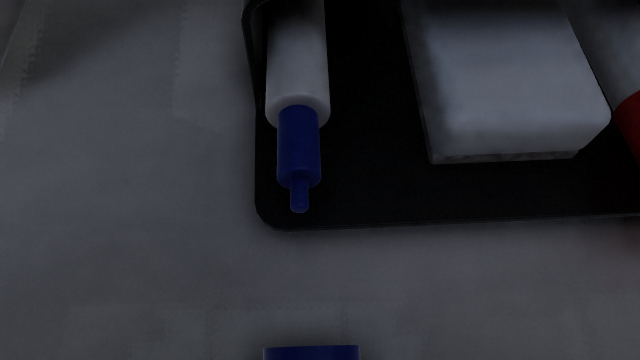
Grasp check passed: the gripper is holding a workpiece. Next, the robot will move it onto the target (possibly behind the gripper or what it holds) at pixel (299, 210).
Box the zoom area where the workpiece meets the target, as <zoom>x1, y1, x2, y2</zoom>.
<zoom>160, 110, 410, 360</zoom>
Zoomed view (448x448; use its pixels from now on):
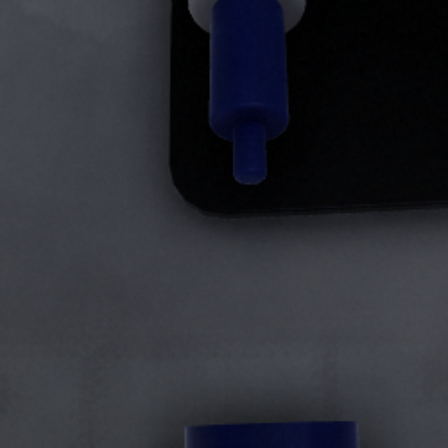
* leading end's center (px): (271, 424)
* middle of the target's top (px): (250, 179)
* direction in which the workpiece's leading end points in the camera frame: [-0.03, -0.92, 0.38]
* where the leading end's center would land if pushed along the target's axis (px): (261, 171)
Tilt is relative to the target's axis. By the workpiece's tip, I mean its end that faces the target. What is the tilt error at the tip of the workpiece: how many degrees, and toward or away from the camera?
6° toward the camera
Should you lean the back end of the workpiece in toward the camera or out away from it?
toward
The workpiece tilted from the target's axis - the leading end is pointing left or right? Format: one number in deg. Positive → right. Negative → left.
1
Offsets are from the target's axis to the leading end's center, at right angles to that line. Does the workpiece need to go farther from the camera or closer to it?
Farther from the camera, by 2.4 mm.
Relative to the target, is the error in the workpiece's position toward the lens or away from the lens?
Toward the lens
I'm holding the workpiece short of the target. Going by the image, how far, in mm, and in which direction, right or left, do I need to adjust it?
1.5 mm, left
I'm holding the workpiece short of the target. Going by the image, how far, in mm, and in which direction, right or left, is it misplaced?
1.5 mm, right
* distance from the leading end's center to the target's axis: 2.9 mm
